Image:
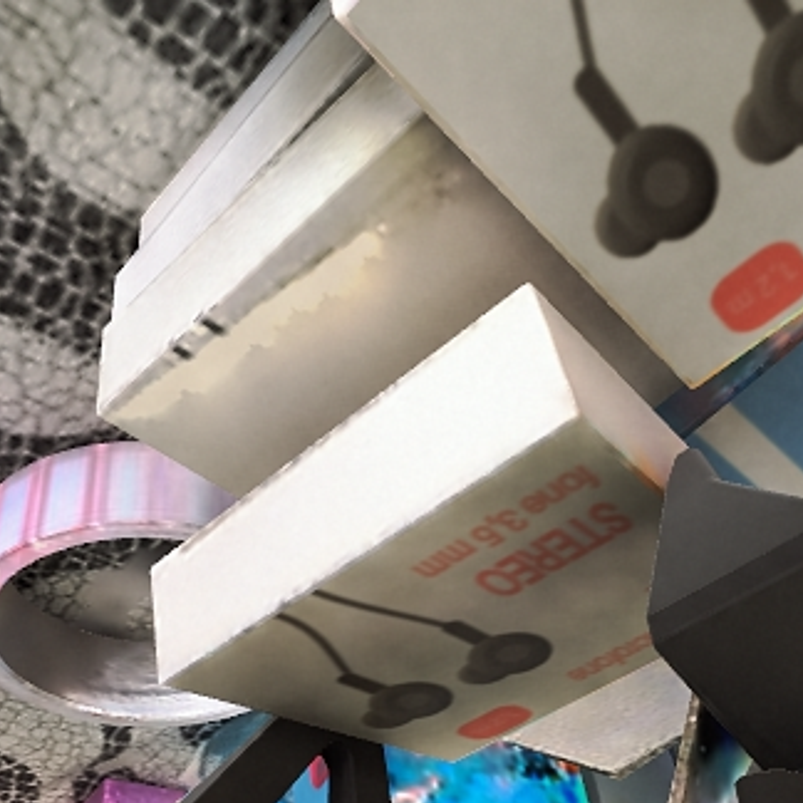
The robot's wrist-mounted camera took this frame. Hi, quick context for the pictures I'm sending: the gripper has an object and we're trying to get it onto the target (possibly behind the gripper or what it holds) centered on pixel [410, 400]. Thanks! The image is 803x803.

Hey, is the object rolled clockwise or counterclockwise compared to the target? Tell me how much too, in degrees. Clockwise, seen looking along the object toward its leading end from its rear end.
clockwise, 1°
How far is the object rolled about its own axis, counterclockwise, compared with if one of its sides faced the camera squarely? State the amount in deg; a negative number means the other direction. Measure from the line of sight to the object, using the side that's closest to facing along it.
28
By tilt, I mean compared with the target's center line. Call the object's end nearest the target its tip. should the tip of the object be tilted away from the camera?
yes
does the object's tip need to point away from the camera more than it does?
yes
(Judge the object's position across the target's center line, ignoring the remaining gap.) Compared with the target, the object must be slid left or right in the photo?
Left
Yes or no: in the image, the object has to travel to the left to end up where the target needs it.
Yes
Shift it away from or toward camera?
Toward
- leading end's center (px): (465, 524)
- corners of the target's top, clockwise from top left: (89, 414), (440, 87), (695, 387), (392, 593)
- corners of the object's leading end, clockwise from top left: (143, 559), (528, 278), (739, 494), (429, 667)
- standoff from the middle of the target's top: 18 mm
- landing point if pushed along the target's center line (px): (449, 454)
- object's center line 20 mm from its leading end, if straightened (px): (486, 613)
